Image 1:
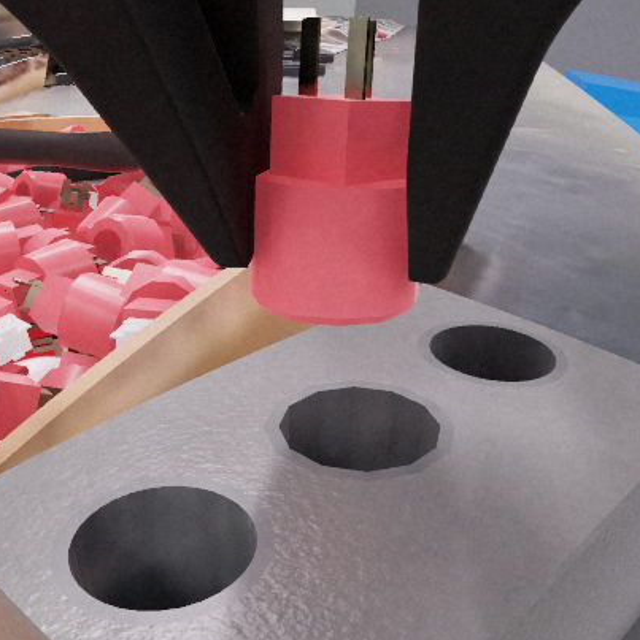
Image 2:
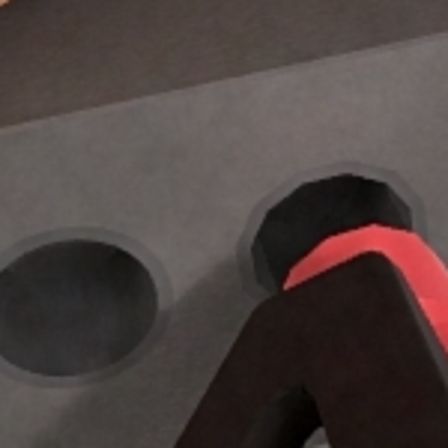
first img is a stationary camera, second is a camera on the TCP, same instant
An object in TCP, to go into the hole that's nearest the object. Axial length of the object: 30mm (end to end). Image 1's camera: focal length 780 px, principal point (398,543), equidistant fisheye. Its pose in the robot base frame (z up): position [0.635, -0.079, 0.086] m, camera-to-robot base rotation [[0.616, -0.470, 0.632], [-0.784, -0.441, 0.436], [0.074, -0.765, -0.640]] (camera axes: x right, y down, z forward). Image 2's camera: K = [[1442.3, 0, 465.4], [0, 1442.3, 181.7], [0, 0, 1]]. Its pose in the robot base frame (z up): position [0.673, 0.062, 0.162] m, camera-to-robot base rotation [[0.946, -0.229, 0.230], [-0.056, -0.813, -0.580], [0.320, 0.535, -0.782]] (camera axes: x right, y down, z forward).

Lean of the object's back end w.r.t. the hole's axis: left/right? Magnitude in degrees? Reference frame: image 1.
0°
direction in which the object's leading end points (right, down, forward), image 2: [-0.38, -0.48, 0.79]
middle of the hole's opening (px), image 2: (334,245)
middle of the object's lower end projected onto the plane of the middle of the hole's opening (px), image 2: (323,217)
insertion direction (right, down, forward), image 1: [-0.07, 0.76, 0.64]

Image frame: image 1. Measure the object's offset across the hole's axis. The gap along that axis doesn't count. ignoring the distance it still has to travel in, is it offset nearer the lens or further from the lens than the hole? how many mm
further from the lens, 2.0 mm

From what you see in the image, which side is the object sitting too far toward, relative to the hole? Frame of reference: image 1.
The left

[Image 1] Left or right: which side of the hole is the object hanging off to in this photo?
left
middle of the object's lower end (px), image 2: (358,297)
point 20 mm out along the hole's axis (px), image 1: (370,256)

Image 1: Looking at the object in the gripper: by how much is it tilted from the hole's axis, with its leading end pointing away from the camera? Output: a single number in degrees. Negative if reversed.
-5

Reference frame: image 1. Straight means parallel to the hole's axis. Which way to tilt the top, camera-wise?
Toward the camera.
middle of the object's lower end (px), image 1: (333,301)
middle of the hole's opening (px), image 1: (360,425)
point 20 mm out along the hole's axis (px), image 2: (385,362)
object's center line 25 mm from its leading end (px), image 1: (346,62)
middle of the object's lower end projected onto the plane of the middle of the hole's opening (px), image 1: (330,415)
